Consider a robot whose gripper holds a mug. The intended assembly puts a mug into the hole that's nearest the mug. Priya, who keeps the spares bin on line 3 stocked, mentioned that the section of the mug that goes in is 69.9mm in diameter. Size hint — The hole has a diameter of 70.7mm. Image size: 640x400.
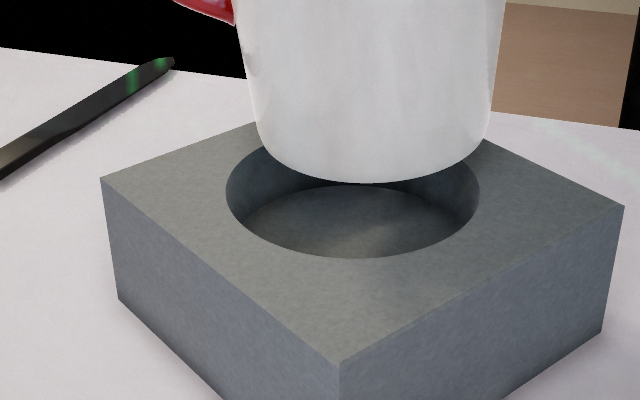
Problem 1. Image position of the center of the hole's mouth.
x=352, y=185
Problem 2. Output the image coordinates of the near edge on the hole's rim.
x=349, y=258
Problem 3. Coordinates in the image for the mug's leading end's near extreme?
x=372, y=185
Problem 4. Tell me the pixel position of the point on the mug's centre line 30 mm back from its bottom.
x=369, y=29
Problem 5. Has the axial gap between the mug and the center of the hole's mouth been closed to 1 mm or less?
no
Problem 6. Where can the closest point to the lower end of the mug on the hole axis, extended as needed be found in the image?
x=352, y=157
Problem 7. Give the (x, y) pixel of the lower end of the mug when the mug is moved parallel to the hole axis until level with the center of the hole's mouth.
x=371, y=152
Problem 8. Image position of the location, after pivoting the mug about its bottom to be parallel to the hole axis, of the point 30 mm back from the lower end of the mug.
x=374, y=28
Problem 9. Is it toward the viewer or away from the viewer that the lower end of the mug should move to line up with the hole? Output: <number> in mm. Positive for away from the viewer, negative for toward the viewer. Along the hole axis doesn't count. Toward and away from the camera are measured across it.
-19.2
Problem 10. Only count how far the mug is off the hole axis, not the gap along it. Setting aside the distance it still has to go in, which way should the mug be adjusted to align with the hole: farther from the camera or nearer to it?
Nearer
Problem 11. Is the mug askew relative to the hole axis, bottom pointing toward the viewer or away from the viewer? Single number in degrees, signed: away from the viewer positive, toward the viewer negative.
0.9
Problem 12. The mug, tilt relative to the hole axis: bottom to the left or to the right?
right
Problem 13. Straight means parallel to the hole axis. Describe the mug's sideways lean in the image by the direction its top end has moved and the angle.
Left, 2.8°
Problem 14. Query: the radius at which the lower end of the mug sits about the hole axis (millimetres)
20.0 mm
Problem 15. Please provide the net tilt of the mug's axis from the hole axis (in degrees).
2.9°
